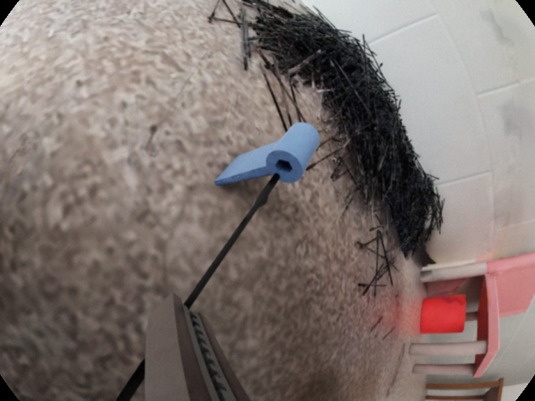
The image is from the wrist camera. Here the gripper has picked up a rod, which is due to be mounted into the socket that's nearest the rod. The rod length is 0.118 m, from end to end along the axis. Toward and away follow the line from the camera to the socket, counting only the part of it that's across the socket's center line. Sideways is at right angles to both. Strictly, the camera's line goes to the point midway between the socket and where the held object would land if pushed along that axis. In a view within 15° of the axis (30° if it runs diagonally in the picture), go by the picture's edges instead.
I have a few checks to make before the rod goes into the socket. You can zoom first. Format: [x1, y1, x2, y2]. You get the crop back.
[220, 140, 320, 240]
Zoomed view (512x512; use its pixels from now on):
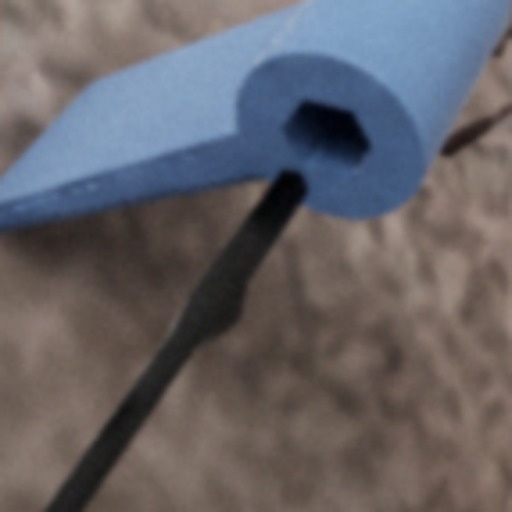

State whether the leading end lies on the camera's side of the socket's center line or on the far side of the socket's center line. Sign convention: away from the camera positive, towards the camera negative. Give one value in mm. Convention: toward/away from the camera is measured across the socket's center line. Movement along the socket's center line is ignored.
+4

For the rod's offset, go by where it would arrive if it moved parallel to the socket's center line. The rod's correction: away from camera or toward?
Toward the camera.

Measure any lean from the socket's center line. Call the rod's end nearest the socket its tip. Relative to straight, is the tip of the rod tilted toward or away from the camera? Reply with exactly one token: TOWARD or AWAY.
AWAY

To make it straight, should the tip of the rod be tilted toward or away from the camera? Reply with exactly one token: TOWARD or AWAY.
TOWARD

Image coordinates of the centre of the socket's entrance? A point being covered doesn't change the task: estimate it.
(327, 139)

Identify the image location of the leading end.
(297, 179)

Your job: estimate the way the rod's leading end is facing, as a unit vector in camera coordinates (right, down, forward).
[0.42, -0.63, 0.65]

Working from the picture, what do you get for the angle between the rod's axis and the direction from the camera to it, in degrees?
42

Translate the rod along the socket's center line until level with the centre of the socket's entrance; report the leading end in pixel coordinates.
(307, 164)
